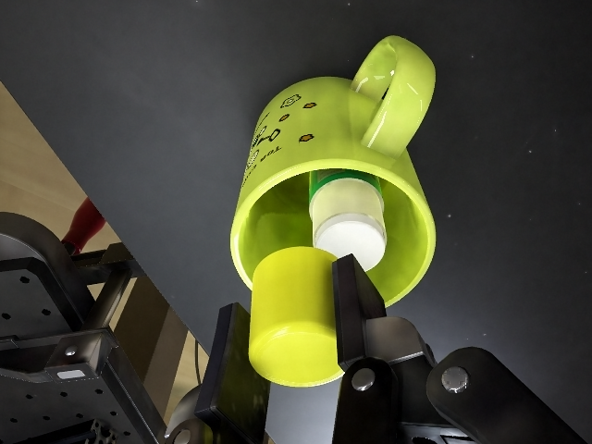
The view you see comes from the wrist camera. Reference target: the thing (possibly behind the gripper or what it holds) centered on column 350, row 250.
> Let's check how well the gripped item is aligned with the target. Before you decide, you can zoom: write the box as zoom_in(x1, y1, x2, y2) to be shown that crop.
zoom_in(160, 120, 430, 390)
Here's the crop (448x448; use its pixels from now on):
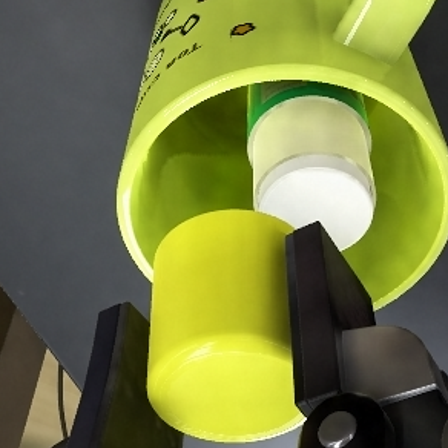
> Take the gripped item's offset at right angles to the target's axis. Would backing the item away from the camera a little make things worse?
No
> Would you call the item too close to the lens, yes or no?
Yes
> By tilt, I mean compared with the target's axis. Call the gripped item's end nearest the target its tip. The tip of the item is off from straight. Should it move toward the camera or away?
away
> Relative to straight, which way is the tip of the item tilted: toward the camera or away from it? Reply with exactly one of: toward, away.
toward
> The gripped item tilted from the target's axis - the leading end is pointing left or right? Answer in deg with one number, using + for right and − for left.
-2
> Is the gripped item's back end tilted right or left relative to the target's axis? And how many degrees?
right, 2°
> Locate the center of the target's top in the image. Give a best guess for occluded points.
(316, 215)
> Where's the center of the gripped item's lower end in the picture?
(233, 265)
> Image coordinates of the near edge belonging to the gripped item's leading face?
(228, 208)
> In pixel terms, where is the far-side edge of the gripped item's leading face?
(237, 315)
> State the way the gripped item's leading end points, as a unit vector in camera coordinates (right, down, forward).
[-0.02, -0.66, 0.75]
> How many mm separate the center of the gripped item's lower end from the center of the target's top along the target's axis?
19.4 mm
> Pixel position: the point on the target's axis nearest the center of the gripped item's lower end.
(322, 278)
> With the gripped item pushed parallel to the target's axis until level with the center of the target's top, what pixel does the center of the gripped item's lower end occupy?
(234, 203)
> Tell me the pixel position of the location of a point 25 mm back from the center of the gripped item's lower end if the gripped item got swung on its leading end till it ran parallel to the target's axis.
(230, 367)
